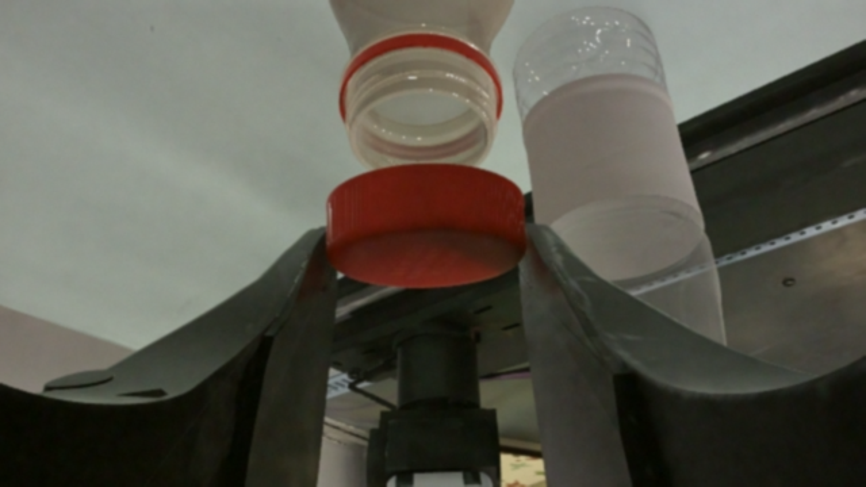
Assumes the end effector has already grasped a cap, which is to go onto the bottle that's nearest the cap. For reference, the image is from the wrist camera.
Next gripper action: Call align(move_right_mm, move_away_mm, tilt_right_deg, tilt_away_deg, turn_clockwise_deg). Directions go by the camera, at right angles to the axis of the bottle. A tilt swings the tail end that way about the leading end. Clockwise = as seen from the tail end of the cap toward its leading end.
align(-0.6, 10.1, -1, -13, 0)
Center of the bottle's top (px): (421,141)
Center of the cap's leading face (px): (425,206)
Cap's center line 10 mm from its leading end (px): (426,252)
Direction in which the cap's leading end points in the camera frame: [-0.03, -0.94, 0.34]
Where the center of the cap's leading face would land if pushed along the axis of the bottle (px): (423,111)
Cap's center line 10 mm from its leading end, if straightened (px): (426,247)
